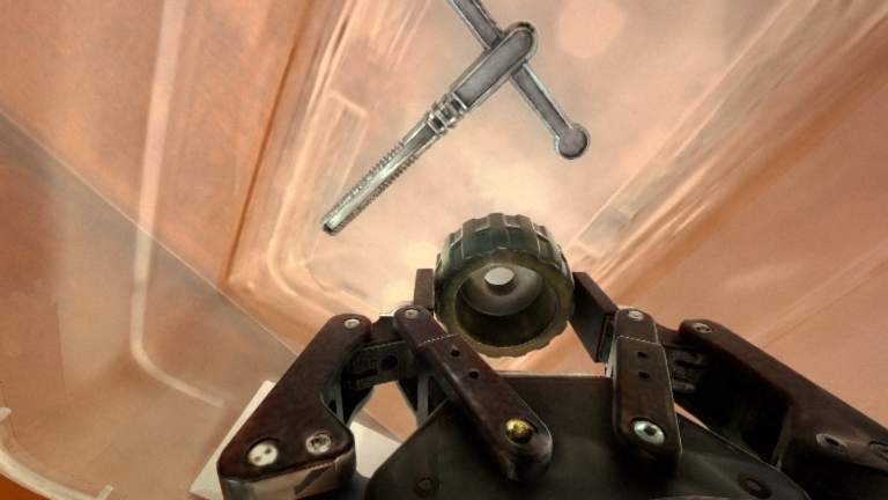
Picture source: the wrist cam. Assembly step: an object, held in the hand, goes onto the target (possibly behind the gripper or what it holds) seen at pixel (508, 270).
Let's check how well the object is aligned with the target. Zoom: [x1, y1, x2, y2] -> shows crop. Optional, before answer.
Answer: [410, 190, 590, 370]
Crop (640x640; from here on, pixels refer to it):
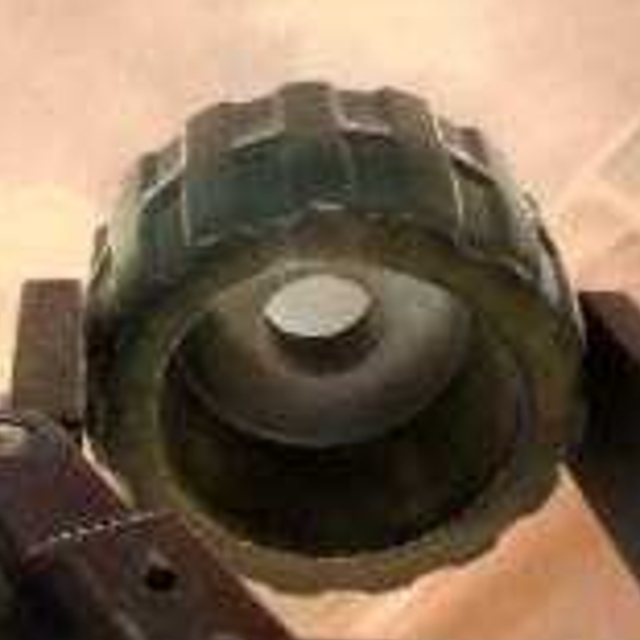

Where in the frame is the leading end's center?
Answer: (314, 286)

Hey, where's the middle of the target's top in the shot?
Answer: (350, 287)

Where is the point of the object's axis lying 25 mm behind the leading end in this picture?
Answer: (330, 397)

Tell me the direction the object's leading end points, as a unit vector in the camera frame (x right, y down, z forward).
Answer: [0.05, -0.48, 0.88]

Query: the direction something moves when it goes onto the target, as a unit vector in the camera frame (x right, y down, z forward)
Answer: [0.07, -0.49, 0.87]

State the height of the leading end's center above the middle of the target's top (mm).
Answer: 1 mm

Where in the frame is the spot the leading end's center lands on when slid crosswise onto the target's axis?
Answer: (350, 292)

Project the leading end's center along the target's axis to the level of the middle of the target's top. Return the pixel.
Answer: (314, 281)

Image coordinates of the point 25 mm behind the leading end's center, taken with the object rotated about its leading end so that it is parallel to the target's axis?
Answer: (326, 400)

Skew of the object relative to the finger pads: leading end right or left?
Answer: right

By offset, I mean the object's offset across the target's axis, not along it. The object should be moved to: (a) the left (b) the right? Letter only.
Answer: b

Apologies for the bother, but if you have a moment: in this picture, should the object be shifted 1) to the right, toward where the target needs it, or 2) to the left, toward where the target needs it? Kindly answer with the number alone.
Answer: 1

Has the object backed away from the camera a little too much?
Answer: No

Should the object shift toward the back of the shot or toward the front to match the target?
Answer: Toward the back

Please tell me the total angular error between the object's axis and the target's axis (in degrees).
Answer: 1°

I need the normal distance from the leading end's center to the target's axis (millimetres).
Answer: 5 mm
